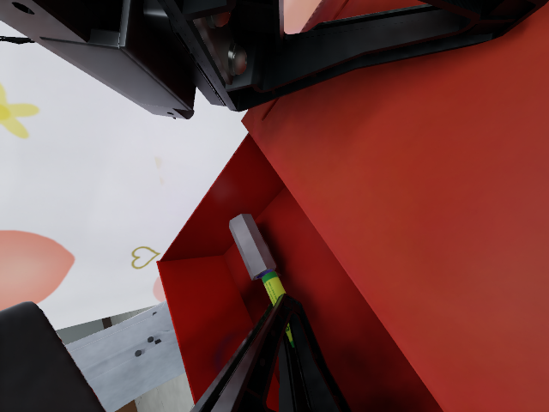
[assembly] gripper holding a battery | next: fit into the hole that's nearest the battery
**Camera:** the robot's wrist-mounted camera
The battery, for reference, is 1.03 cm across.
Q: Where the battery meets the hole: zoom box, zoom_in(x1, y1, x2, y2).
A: zoom_in(220, 230, 320, 330)
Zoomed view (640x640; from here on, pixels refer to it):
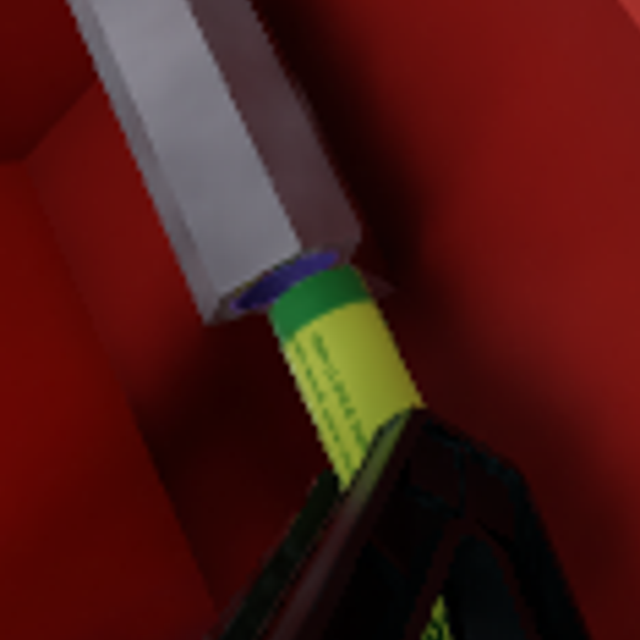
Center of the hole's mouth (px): [285, 281]
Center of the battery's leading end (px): [308, 282]
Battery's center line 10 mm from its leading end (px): [350, 372]
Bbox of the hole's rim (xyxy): [235, 253, 333, 308]
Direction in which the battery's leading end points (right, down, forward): [-0.43, -0.72, 0.54]
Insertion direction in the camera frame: [-0.44, -0.78, 0.44]
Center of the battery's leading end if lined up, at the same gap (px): [291, 295]
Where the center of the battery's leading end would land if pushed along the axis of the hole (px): [302, 268]
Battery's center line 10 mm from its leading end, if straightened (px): [351, 374]
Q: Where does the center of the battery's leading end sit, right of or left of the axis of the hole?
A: Right
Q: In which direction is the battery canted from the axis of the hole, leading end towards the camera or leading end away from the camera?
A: Away
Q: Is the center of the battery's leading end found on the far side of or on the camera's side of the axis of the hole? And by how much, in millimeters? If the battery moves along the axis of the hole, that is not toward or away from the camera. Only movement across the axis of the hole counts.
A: Can't tell exactly from this view: somewhere between 6.0 mm to the camera's side and 6.0 mm to the far side. A closer look or another angle would help.
